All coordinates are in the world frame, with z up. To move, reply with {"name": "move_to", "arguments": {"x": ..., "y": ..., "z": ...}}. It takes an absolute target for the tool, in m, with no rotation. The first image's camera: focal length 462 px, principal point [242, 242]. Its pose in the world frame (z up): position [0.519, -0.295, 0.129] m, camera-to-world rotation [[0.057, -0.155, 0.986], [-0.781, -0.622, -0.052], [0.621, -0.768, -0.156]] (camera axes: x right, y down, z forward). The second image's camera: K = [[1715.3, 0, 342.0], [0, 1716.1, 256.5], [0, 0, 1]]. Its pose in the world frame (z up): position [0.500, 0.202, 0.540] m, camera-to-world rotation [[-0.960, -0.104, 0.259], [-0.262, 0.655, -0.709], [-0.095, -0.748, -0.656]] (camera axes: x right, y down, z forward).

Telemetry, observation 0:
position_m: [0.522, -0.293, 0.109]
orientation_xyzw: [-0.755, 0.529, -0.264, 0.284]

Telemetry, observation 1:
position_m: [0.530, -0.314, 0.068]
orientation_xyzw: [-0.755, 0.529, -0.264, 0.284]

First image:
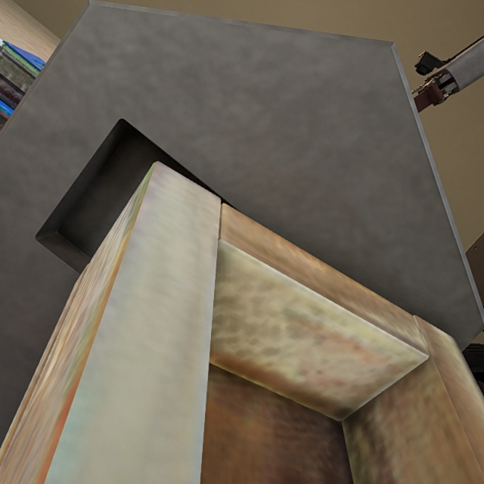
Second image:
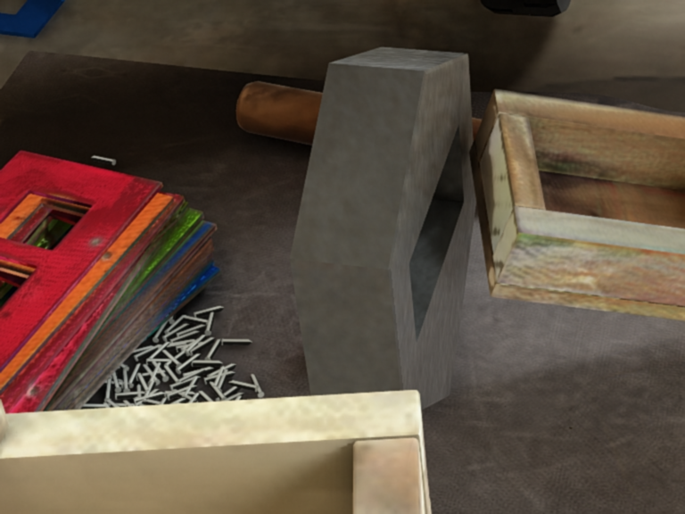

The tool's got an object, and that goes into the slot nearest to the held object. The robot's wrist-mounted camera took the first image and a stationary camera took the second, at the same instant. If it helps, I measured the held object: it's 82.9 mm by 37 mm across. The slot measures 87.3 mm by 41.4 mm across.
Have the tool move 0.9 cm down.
{"name": "move_to", "arguments": {"x": 0.530, "y": -0.314, "z": 0.059}}
